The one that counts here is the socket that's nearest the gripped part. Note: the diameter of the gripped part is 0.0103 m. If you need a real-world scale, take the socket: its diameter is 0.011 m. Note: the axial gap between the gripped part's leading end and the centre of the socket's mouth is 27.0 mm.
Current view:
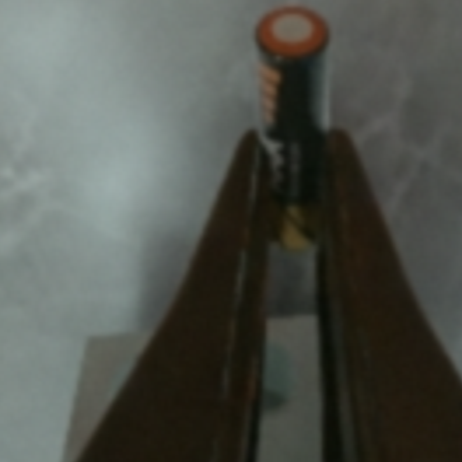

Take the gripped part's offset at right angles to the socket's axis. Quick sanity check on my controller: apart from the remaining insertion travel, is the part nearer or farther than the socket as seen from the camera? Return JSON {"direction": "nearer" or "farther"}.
{"direction": "farther"}
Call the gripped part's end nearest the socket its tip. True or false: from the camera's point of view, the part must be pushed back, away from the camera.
False
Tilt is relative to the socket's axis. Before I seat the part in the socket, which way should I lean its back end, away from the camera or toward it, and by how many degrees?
Away from the camera, by 11 degrees.
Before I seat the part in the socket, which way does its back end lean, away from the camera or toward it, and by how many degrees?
Toward the camera, by 11 degrees.
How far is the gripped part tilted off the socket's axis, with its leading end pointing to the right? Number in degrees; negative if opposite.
1
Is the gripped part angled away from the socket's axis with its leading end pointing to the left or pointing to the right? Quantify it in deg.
right, 1°
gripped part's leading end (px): [293, 227]
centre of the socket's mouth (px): [264, 374]
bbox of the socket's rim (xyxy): [233, 341, 295, 411]
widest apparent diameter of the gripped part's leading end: 60 px
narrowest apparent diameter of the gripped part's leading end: 59 px
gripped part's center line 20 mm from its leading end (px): [292, 149]
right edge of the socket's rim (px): [296, 375]
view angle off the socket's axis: 32°
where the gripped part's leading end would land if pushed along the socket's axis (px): [290, 342]
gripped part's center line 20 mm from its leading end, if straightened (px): [296, 129]
